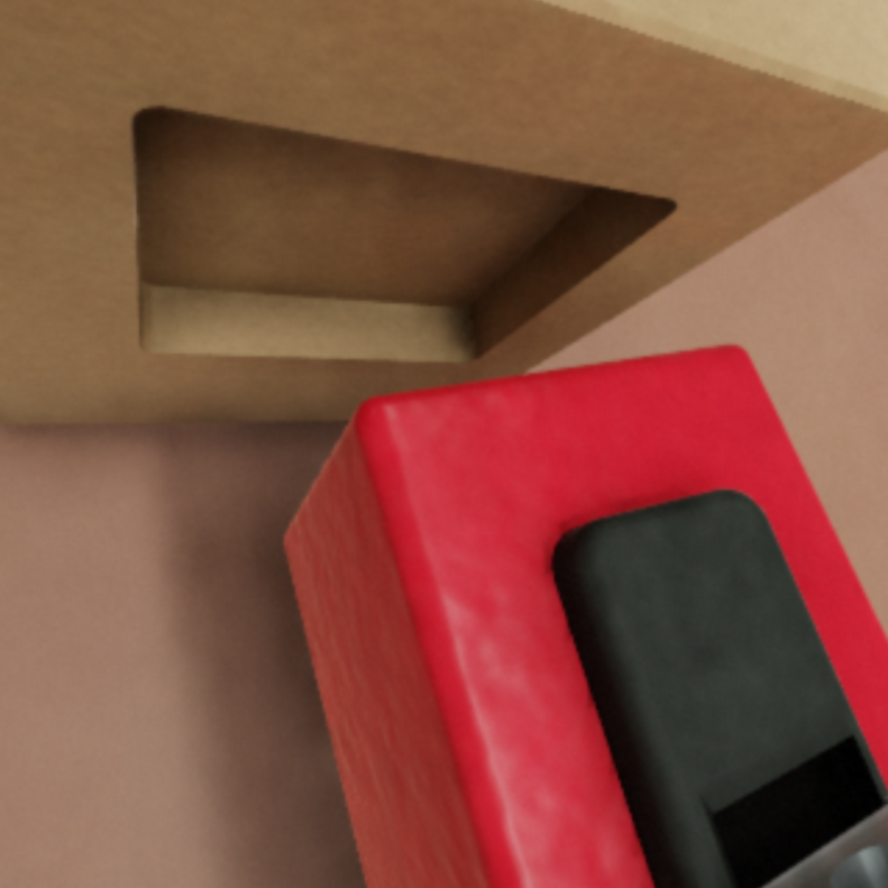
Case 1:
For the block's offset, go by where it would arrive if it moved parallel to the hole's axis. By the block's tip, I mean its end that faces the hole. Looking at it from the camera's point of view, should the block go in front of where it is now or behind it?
front
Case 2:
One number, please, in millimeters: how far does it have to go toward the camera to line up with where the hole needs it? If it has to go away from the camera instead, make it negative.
+11 mm
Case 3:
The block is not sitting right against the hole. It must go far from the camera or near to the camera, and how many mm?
Near to the camera, by 11 mm.
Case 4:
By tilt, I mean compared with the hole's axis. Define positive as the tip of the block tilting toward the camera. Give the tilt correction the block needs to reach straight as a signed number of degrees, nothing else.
5
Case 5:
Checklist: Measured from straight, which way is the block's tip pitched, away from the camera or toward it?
The tip is pitched 5° away from the camera.
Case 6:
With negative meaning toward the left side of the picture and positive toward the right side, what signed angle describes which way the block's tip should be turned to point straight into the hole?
+11°
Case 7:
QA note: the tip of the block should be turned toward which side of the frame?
Right
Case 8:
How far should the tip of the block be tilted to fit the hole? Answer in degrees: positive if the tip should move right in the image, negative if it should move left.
+11°
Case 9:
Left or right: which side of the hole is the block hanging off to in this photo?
right
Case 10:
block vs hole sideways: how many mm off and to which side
12 mm, right
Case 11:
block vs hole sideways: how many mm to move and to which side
12 mm, left
